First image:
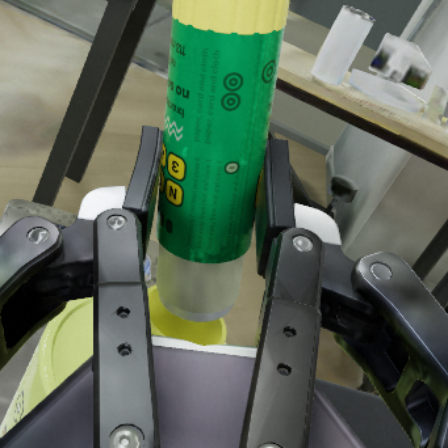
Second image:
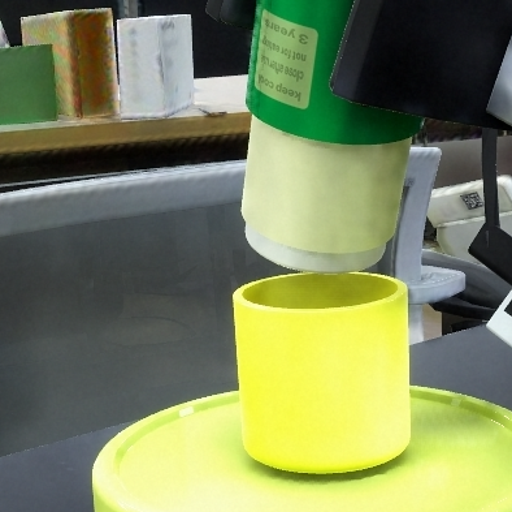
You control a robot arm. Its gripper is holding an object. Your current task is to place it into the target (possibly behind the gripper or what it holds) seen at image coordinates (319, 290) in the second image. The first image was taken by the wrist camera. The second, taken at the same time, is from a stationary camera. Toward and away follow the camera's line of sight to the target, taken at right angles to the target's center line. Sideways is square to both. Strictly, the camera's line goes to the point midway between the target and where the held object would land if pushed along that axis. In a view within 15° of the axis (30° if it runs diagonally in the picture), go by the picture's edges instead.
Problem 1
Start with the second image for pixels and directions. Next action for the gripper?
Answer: Tilt the object's upper end 10 degrees left and 16 degrees farther from the camera, pivoting on its leading end. Move the object 1 mm right. Then push it straight in.
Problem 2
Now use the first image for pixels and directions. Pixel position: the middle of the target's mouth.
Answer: [184, 316]
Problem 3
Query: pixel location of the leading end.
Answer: [196, 297]
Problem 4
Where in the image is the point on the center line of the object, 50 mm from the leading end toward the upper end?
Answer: [211, 163]
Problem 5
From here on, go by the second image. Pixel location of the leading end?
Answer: [314, 242]
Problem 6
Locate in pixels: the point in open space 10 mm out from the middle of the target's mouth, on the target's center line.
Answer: [317, 234]
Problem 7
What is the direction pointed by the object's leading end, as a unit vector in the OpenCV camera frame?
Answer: [-0.09, 0.86, 0.50]
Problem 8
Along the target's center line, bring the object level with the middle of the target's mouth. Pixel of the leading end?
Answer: [316, 290]
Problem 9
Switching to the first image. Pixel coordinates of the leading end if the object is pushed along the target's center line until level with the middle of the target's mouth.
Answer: [185, 315]
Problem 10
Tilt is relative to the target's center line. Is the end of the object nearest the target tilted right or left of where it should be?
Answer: right
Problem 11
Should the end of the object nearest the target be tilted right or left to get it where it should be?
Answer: left
